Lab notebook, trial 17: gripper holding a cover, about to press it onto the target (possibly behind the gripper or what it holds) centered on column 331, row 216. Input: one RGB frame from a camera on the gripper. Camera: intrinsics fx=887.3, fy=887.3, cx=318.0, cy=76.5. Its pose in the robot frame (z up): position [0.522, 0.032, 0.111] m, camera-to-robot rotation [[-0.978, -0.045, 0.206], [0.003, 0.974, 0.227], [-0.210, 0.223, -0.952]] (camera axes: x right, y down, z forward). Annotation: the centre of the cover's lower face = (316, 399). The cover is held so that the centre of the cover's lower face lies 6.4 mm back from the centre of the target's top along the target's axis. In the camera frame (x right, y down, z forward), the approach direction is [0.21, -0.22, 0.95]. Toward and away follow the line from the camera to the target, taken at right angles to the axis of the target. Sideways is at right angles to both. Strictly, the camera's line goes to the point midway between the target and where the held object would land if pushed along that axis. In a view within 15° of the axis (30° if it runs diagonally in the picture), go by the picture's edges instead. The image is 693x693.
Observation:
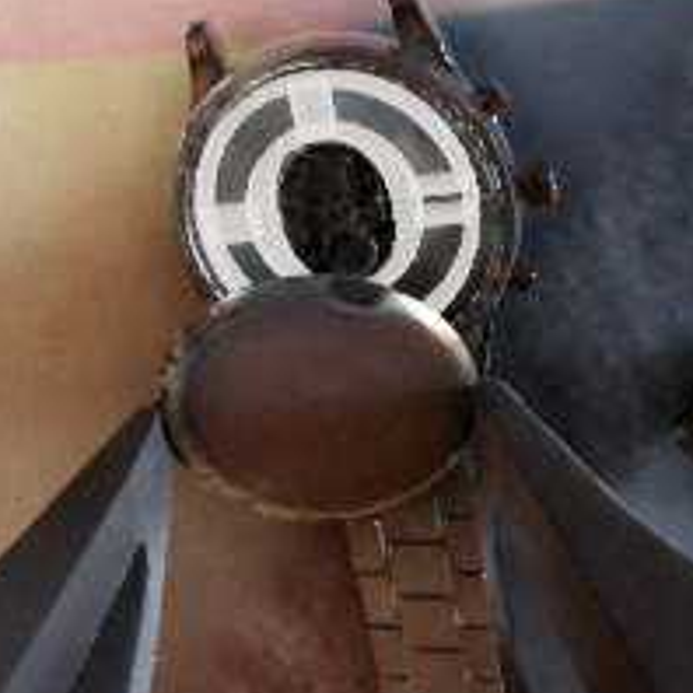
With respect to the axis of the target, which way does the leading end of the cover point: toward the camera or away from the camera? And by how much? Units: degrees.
toward, 7 deg
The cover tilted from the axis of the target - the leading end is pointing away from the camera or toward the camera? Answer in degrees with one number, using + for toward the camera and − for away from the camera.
7
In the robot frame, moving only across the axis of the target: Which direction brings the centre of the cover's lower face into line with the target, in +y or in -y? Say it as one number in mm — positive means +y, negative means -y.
-21.2
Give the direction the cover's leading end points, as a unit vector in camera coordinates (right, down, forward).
[0.00, -0.43, 0.90]
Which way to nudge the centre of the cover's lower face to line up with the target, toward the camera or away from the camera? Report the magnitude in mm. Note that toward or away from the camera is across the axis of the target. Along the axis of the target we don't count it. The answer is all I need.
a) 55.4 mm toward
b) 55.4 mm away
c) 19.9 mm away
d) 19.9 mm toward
d
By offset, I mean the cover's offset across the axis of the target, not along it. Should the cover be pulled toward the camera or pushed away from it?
pulled
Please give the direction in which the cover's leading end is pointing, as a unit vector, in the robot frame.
[0.21, -0.22, -0.95]
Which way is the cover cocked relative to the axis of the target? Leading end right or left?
left
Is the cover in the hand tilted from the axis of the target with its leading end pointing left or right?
left
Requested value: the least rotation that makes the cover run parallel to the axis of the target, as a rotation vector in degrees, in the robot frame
[13, 12, 0]
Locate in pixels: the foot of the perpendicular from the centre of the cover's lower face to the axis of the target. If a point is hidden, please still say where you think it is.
(320, 237)
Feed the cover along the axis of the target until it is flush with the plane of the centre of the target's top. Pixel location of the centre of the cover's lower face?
(327, 371)
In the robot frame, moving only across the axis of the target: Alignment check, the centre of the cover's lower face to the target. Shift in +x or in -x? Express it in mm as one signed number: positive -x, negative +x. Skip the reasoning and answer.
0.5
